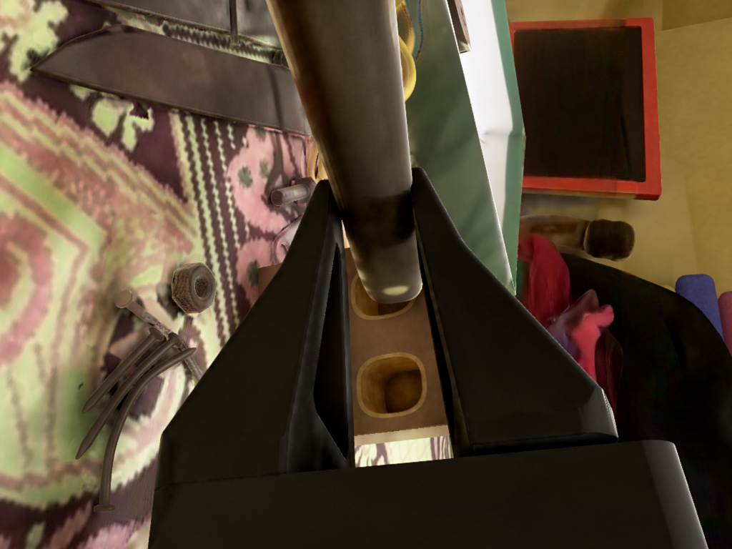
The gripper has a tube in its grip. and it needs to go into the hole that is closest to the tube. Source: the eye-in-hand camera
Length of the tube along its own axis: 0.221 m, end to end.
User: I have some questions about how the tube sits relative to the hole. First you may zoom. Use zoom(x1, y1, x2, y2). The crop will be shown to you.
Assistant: zoom(210, 160, 470, 420)
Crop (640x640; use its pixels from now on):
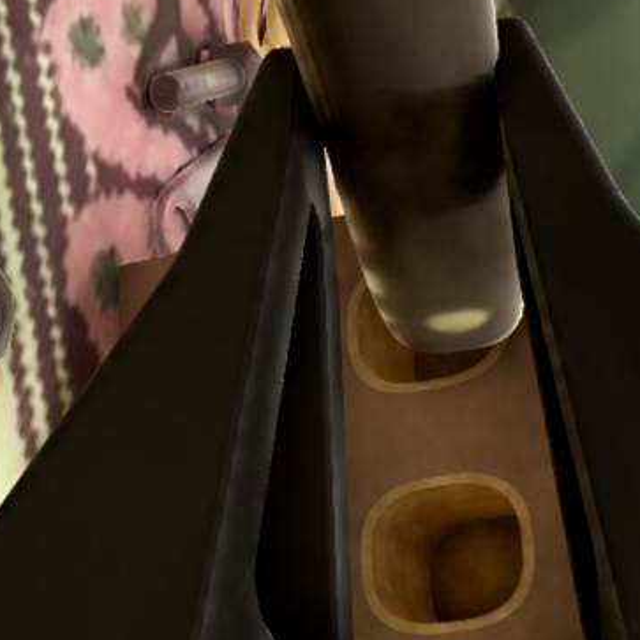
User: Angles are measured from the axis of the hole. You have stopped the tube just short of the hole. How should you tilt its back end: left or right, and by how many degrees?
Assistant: Left, 15°
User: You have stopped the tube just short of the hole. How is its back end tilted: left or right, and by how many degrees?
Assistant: Right, 15°
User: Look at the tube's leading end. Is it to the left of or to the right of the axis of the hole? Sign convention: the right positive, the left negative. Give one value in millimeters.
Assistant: 5
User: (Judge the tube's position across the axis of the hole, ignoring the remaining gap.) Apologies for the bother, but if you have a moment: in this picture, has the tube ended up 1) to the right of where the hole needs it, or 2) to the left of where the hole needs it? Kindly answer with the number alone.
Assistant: 1
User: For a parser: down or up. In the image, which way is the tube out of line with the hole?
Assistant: up
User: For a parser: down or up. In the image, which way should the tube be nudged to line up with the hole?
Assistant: down
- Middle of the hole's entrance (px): (426, 318)
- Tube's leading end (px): (453, 299)
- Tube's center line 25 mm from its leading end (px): (437, 227)
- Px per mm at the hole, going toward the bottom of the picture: 7.0
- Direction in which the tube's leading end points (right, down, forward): [0.12, 0.35, 0.93]
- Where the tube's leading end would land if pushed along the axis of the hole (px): (460, 305)
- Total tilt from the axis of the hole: 15°
